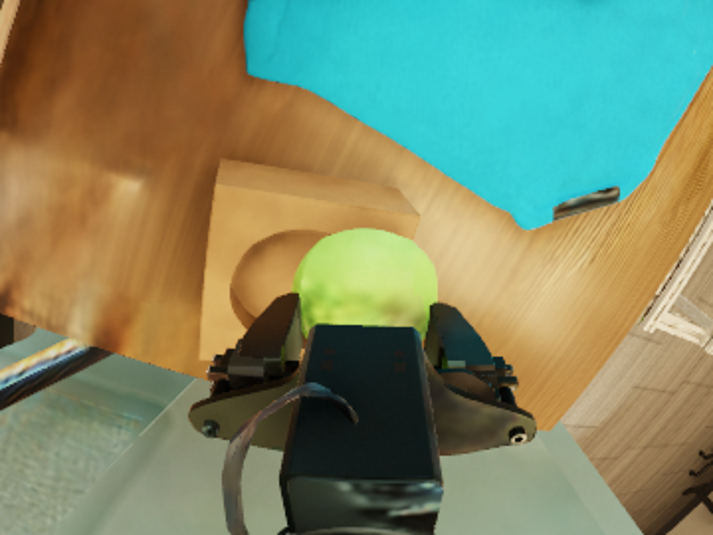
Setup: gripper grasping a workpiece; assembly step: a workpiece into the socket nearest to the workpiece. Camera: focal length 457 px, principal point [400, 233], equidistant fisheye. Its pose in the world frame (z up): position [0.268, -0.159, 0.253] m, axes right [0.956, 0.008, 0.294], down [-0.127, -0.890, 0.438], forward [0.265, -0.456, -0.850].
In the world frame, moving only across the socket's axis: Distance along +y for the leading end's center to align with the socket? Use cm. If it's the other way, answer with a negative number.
-0.5
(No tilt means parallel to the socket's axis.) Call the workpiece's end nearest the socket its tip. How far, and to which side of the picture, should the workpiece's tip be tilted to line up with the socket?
14° to the left
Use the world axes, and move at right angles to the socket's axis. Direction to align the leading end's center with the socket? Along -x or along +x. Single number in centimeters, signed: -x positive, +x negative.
2.7
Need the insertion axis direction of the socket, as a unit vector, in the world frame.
[0.00, 0.00, -1.00]
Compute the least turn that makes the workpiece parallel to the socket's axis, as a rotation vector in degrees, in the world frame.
[0, 14, 0]
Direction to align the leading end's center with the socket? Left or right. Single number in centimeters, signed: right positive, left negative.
-2.8
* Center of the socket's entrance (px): [300, 294]
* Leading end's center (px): [366, 294]
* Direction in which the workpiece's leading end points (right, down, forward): [-0.06, -0.45, 0.89]
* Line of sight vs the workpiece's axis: 34 degrees
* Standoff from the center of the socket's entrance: 1.5 cm
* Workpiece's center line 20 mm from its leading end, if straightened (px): [378, 322]
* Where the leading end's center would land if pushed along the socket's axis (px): [358, 276]
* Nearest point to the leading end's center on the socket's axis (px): [304, 314]
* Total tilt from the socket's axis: 14 degrees
